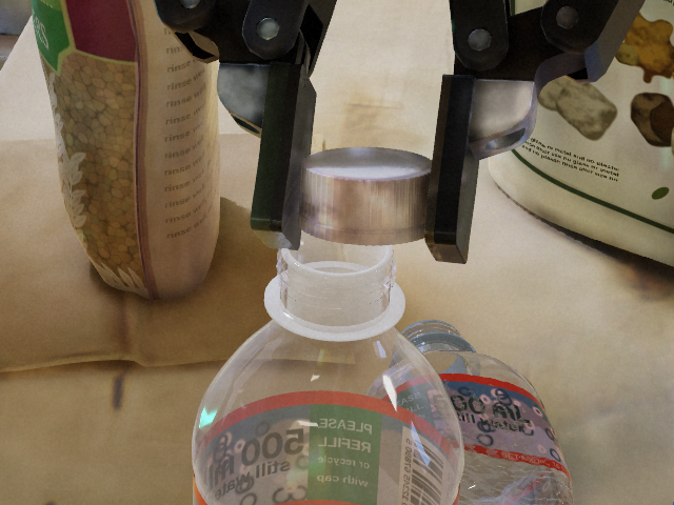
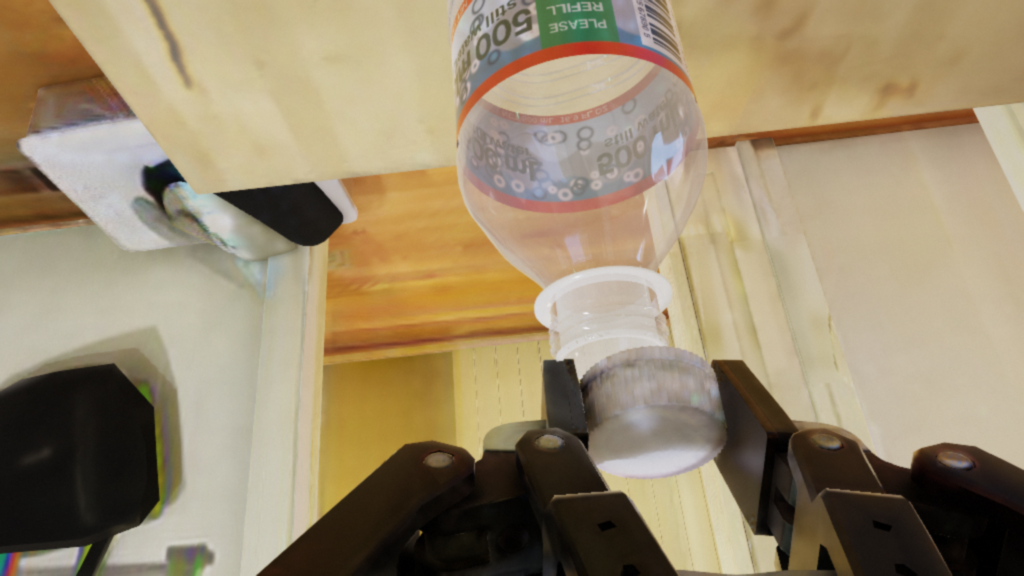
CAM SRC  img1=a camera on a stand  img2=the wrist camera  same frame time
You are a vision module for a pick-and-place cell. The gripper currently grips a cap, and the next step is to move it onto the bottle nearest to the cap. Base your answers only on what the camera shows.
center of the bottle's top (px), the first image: (337, 247)
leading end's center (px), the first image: (367, 226)
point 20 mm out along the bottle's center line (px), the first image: (340, 169)
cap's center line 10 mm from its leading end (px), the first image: (368, 182)
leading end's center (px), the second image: (645, 387)
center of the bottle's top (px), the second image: (611, 359)
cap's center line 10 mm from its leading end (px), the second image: (652, 426)
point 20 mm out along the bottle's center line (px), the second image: (625, 446)
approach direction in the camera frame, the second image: [-0.08, -0.87, 0.49]
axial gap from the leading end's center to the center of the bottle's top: 0.7 cm
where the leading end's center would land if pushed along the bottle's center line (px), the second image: (640, 358)
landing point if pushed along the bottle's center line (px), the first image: (365, 253)

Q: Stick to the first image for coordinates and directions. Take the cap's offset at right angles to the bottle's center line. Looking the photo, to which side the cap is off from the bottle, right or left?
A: Right

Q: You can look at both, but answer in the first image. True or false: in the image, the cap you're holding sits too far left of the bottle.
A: False

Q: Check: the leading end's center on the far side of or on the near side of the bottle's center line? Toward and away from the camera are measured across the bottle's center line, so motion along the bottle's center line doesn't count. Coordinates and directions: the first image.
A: near side

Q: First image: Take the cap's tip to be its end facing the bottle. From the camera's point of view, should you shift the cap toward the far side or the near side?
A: The far side

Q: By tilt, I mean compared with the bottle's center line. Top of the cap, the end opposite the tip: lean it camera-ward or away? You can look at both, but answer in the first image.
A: Camera-ward

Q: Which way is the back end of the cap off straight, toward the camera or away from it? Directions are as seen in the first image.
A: Away from the camera, by 14.6°.

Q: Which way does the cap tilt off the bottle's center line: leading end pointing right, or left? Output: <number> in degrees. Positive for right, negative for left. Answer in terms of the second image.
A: 0.8
